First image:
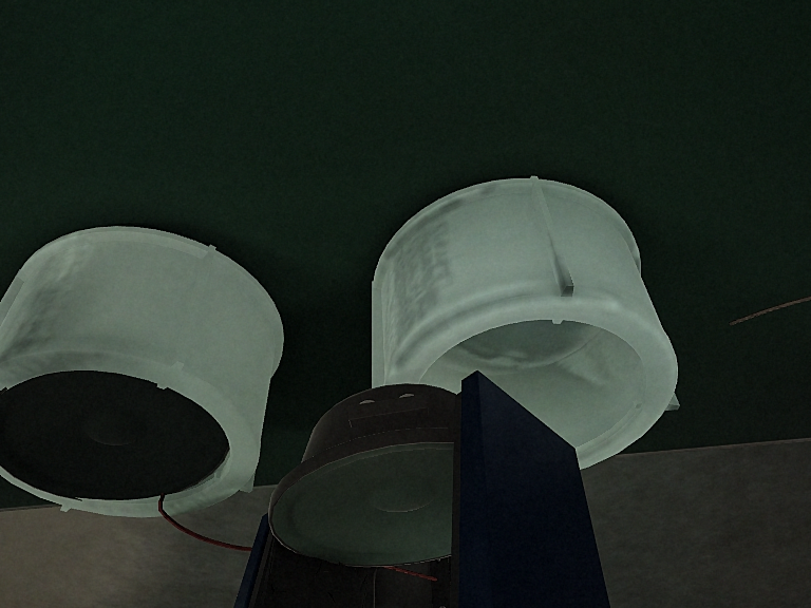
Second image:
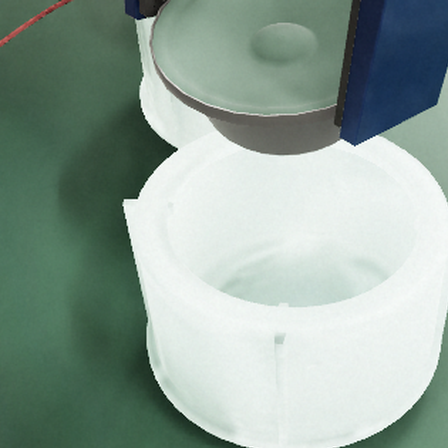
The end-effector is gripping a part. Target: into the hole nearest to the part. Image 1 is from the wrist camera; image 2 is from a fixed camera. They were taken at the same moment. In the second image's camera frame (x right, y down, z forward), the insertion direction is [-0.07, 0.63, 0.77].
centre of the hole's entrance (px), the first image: [529, 404]
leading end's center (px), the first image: [394, 425]
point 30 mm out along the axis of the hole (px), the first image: [557, 534]
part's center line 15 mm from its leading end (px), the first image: [403, 491]
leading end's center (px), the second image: [289, 106]
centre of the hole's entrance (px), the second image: [294, 211]
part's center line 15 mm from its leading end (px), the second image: [282, 47]
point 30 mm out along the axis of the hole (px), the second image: [292, 80]
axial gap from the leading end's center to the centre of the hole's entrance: 4.1 mm
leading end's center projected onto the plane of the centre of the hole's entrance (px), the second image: [289, 122]
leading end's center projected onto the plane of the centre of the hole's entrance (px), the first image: [394, 409]

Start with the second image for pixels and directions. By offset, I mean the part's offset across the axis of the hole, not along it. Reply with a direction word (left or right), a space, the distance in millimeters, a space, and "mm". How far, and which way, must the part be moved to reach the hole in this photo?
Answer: right 0.7 mm

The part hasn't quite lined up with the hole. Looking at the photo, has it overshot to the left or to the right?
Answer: It has overshot to the left.

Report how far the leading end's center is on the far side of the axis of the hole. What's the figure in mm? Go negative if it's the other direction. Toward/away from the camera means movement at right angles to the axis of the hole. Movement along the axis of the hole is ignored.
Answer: 28.9

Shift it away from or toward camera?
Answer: Toward

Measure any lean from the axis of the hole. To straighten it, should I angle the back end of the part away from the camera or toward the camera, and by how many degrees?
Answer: Away from the camera, 5 degrees

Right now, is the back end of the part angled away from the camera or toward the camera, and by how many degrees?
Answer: Toward the camera, 5 degrees
